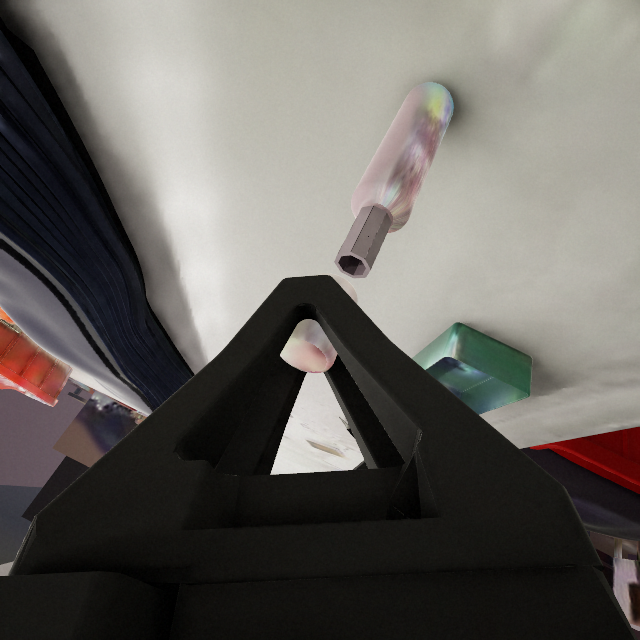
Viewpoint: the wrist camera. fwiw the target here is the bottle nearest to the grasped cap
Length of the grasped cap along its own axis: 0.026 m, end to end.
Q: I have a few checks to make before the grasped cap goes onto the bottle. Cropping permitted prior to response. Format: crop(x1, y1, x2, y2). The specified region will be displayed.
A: crop(200, 190, 410, 400)
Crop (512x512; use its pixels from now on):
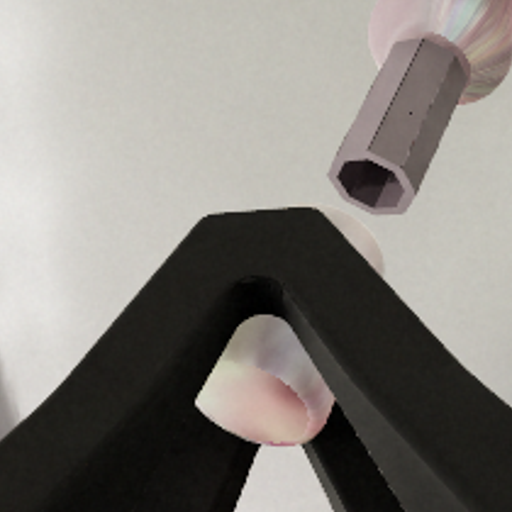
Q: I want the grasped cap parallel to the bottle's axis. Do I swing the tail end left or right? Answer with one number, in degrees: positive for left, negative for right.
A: 1
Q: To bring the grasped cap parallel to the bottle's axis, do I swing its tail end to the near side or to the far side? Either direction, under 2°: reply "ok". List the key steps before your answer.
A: If it were straight, the grasped cap would be seen about 57° from end-on
It's seen about 46° from end-on
Its tail end leans 57 - 46 = 11° to the near side, so its leading end points to the far side
So: far side
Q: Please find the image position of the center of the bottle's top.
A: [371, 184]
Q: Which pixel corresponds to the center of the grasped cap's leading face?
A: [324, 250]
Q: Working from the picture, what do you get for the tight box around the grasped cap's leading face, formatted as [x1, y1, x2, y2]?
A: [263, 198, 387, 298]
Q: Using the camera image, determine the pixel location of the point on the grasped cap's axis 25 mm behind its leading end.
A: [253, 397]
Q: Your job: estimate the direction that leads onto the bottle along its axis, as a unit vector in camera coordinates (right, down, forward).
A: [0.39, -0.79, 0.47]
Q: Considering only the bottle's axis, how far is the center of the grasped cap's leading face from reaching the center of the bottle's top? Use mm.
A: 12.6 mm
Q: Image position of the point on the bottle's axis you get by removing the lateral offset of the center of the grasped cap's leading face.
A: [336, 255]
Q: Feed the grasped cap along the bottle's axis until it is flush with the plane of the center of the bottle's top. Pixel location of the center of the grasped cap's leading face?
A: [359, 179]
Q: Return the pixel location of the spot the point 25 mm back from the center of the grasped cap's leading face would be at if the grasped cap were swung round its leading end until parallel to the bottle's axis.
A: [242, 415]
